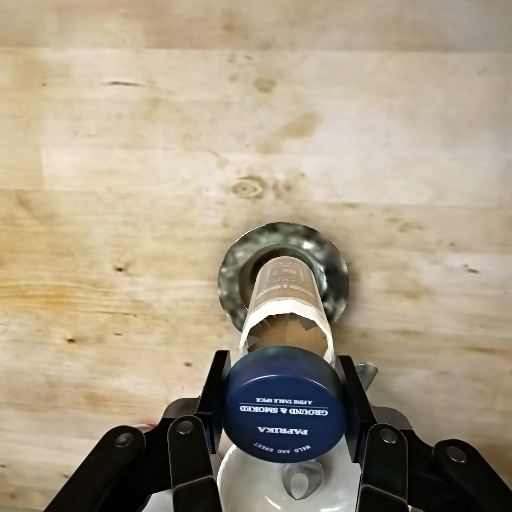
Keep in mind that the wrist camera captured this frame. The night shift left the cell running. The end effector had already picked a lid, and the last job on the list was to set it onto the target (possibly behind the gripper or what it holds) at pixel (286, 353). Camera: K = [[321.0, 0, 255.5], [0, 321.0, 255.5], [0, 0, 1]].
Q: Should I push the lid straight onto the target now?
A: Not yet. Tilt the lid's tail end 10° toward the camera, pivoting on its leading end. Shift the lid 0.0023 m right and 0.0107 m toward the camera. Then push it straight on.

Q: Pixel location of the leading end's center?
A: (282, 391)

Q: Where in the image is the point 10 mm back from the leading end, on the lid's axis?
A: (282, 410)

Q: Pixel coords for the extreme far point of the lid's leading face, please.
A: (283, 432)

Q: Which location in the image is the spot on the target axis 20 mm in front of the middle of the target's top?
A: (287, 379)

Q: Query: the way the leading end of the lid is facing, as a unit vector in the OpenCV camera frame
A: [0.07, -0.40, 0.91]

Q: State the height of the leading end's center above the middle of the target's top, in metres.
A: 0.0140

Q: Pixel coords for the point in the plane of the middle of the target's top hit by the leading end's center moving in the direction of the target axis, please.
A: (282, 373)

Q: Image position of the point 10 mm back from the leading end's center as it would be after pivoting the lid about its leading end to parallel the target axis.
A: (282, 407)
